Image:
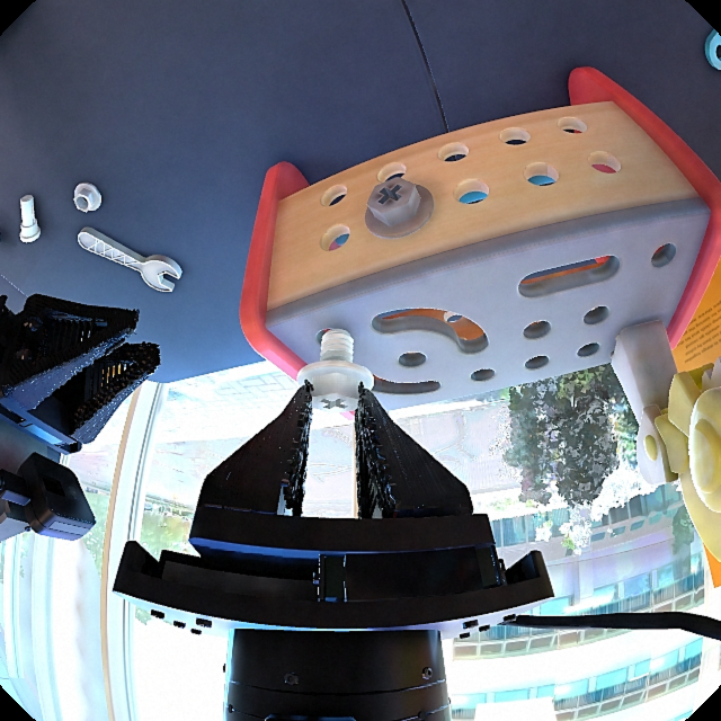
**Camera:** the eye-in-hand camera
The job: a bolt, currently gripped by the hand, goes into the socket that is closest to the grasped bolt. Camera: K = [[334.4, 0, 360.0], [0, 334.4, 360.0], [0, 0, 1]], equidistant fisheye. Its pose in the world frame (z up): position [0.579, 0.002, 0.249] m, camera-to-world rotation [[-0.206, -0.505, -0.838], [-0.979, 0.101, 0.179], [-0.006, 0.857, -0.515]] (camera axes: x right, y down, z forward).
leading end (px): (336, 336)
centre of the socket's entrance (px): (331, 338)
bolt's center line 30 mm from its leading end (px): (334, 393)
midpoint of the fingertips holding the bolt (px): (334, 394)
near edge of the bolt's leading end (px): (337, 328)
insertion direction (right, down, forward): [0.01, -0.86, 0.52]
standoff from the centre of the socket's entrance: 2 mm
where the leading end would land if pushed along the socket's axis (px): (337, 332)

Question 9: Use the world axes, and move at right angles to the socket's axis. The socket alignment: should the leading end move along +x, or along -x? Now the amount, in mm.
-x, 5 mm

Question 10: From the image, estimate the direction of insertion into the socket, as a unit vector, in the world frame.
[0.00, 0.00, -1.00]

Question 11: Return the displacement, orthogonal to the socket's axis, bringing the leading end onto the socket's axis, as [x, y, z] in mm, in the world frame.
[-4.6, 3.9, 0.0]

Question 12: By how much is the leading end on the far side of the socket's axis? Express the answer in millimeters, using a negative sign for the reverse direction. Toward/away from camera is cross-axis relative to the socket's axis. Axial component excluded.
-6

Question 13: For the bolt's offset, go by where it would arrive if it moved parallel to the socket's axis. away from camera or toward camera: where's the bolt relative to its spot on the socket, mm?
toward camera, 6 mm

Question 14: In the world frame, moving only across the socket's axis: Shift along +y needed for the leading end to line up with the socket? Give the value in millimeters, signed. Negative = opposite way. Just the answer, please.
4

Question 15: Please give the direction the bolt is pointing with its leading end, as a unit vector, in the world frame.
[0.01, 0.00, -1.00]

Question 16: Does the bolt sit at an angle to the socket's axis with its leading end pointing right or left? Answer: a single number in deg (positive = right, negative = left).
0
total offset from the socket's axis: 6 mm
